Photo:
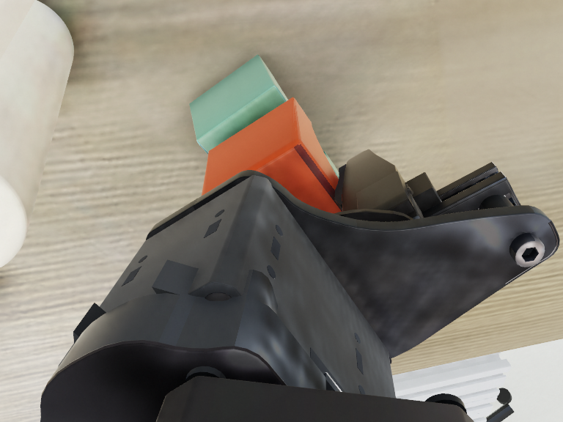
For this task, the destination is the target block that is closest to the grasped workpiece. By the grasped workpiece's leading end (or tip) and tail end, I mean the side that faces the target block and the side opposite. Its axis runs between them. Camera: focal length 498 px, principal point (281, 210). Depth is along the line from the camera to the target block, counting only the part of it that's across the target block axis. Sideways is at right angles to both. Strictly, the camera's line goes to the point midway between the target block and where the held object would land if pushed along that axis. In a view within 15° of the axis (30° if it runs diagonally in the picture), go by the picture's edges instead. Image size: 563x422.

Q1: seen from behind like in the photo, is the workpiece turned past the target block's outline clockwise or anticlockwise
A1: anticlockwise
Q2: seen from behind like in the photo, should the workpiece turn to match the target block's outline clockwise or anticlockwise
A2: clockwise
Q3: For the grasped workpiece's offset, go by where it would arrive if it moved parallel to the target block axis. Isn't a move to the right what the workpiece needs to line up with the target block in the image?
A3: No
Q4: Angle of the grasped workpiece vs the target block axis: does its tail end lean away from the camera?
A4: No
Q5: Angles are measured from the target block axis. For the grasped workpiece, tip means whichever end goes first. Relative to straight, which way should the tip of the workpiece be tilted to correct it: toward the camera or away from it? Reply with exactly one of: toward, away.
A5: toward
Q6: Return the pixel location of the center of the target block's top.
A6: (284, 176)
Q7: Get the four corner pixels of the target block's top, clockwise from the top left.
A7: (194, 141), (276, 84), (359, 205), (291, 248)
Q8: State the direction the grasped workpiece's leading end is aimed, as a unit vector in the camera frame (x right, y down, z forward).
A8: [-0.04, -0.57, 0.82]
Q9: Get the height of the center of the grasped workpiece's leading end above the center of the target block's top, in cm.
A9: 1.21 cm
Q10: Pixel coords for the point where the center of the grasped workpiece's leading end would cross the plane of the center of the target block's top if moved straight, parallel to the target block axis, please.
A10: (294, 173)
